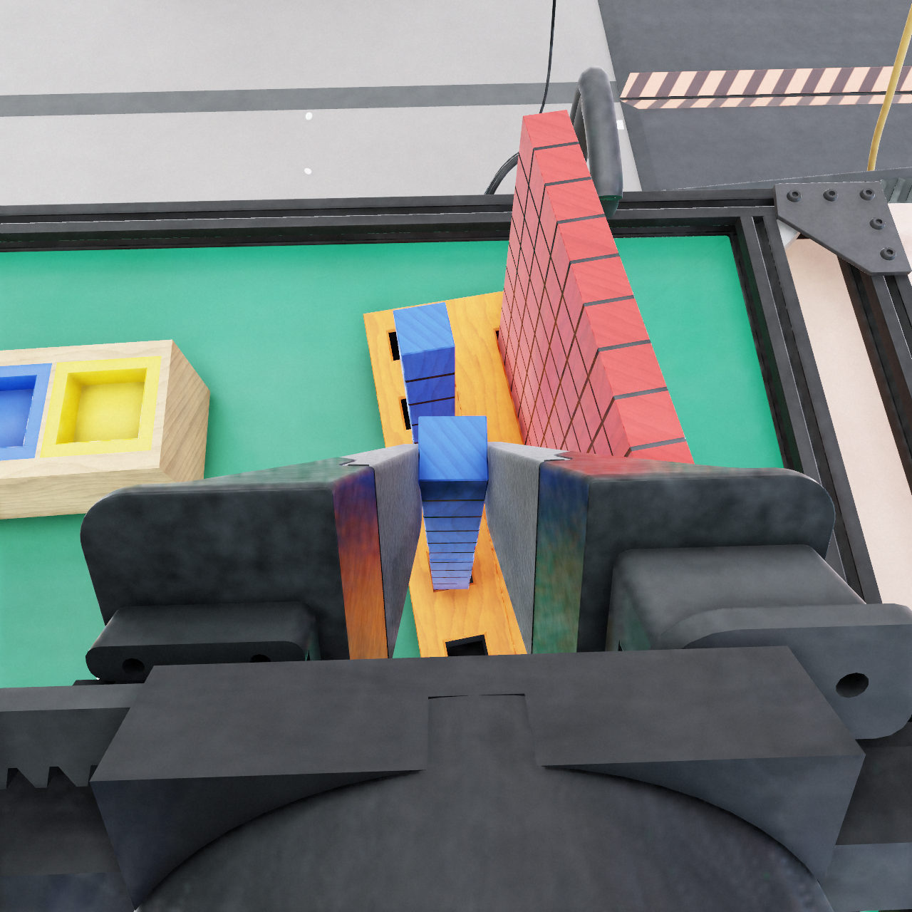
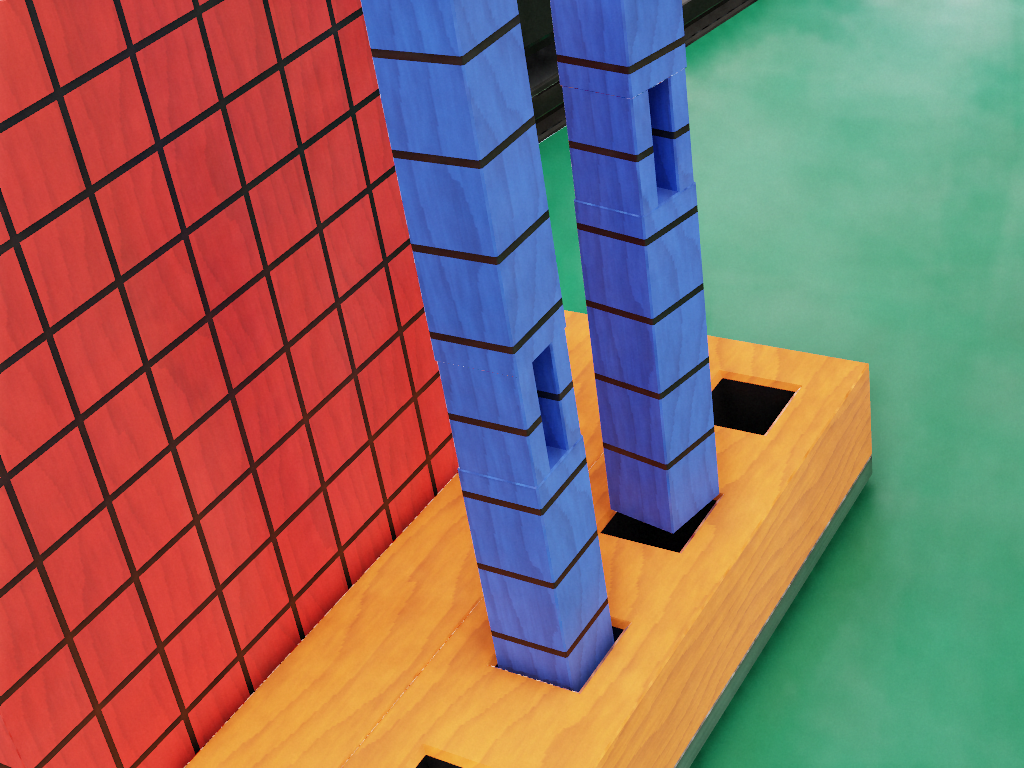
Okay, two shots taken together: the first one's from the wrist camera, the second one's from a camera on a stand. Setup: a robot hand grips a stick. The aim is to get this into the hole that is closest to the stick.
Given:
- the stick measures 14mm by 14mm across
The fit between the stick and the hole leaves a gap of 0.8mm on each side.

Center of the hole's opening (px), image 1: [450, 567]
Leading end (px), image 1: [450, 571]
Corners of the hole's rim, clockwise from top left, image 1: [427, 551], [466, 543], [474, 583], [434, 591]
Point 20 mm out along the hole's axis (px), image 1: [450, 555]
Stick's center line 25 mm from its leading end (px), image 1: [451, 559]
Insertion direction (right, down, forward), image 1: [0.00, 0.38, 0.92]
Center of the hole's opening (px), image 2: [658, 512]
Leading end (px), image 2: [664, 502]
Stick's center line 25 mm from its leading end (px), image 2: [653, 382]
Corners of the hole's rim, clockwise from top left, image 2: [638, 476], [720, 494], [680, 550], [595, 529]
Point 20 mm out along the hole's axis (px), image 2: [646, 419]
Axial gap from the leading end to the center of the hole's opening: 0.9 mm
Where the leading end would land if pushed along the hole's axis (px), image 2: [665, 506]
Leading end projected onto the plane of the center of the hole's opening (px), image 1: [450, 572]
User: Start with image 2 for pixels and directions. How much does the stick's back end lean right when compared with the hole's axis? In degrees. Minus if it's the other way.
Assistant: 1
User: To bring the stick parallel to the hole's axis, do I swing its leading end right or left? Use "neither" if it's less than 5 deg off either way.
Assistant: neither
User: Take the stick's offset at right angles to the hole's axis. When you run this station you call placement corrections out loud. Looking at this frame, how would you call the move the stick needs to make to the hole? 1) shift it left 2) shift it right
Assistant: 1
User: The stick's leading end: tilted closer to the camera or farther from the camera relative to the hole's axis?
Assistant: Closer
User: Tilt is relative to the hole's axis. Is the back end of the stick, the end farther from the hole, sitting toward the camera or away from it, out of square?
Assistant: Away from it
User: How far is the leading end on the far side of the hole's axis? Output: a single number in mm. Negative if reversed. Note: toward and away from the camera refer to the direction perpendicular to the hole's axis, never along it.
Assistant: 1.6
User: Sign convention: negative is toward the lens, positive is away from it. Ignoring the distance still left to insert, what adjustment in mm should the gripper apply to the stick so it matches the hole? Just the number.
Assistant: -1.6
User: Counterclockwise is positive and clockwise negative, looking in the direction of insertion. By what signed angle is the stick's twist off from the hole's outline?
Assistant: -10°
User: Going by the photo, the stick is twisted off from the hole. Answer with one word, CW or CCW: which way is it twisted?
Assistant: CW
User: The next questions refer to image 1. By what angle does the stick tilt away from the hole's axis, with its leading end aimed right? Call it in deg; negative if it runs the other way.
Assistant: -1
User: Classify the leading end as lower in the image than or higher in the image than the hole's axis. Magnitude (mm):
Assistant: 2.1 mm lower
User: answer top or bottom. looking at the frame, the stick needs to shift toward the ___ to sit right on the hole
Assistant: top
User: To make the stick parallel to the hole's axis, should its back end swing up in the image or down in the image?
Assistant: Up
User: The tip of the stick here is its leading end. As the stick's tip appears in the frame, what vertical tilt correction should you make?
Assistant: Tip tilted down
